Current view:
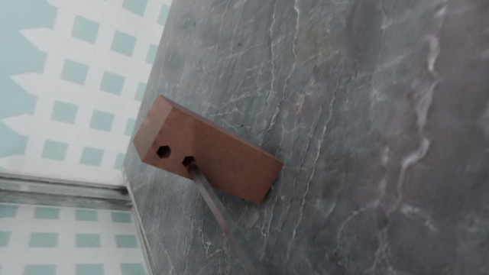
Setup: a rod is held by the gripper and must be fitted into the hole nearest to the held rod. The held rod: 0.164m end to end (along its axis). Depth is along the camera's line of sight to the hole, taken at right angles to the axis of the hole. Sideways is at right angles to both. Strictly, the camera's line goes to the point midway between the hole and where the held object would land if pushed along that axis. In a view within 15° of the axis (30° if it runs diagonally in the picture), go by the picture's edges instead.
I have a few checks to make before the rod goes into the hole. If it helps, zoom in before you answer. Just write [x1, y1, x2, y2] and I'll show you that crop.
[140, 120, 240, 220]
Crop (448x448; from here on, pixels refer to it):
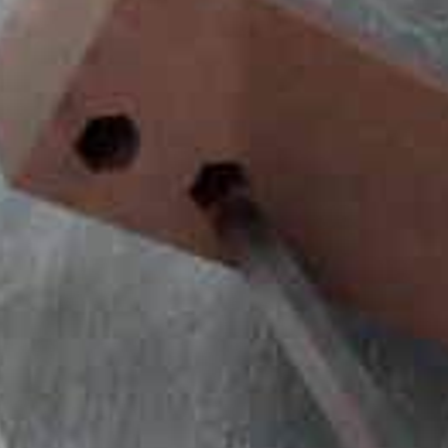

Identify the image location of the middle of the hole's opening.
[220, 188]

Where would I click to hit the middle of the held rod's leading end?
[237, 219]

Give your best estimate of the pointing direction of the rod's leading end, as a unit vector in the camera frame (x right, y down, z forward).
[-0.47, -0.46, 0.76]

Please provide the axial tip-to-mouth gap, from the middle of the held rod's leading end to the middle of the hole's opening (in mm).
3

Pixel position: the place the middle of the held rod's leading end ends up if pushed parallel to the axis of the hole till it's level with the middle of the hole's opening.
[229, 208]

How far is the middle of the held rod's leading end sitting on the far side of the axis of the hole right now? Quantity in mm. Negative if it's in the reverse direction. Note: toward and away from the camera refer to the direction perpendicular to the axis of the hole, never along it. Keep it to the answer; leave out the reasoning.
2

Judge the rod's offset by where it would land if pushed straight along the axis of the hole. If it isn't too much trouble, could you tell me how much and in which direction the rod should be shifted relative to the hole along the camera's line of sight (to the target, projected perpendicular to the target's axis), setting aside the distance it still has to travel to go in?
2 mm toward the camera

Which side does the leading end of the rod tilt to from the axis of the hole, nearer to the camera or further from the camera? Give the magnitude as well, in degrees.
7° nearer

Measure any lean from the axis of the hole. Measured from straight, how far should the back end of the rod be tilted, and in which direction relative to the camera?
7°, toward the camera
